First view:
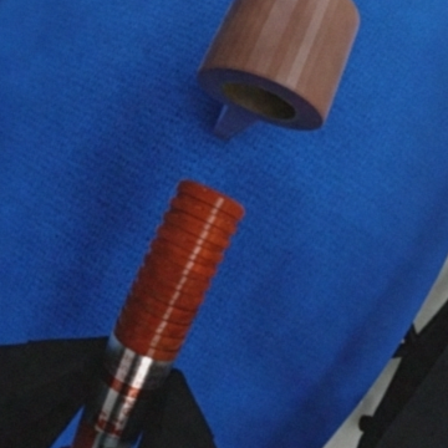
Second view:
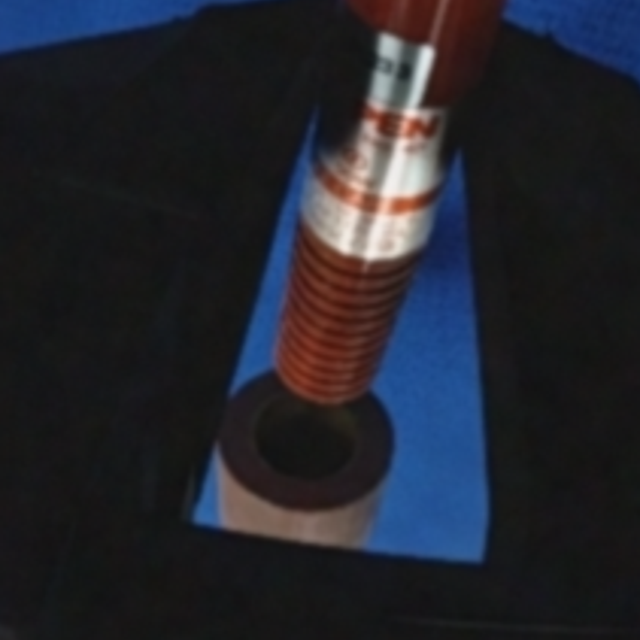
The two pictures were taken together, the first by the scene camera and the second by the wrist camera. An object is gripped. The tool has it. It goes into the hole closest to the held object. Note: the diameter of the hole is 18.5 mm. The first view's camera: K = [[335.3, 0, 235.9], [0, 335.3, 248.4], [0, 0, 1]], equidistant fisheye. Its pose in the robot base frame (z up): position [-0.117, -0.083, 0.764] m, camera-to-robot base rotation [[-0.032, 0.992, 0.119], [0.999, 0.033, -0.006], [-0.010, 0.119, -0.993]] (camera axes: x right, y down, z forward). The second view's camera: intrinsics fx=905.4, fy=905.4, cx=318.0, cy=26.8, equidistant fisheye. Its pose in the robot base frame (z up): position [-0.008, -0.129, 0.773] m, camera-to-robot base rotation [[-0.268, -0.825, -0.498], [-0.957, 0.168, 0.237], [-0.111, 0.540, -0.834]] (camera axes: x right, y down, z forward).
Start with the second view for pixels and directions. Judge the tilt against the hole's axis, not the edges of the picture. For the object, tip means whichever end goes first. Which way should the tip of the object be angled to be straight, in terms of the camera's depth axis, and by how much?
Toward the camera, 5°

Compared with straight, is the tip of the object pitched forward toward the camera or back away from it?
The tip is pitched back away from the camera.

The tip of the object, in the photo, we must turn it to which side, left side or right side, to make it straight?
right

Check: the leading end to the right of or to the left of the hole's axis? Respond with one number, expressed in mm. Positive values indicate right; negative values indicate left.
1.9

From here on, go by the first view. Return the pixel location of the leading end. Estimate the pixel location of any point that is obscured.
x=213, y=193

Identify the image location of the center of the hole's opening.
x=258, y=102

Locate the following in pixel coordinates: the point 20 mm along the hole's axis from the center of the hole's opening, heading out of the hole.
x=227, y=179

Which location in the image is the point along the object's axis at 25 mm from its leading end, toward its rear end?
x=167, y=290

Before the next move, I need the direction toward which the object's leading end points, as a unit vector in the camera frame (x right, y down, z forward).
[0.43, -0.90, -0.03]

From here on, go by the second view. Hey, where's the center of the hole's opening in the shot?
x=306, y=434

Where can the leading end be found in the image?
x=326, y=359

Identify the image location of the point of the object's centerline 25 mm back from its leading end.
x=351, y=269

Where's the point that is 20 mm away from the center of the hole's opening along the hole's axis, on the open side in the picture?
x=312, y=372

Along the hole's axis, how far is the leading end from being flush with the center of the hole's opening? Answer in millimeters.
24.2 mm

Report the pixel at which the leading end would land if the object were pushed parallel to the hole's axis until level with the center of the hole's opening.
x=316, y=435

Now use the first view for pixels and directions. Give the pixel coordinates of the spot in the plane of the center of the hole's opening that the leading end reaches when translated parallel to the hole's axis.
x=251, y=99
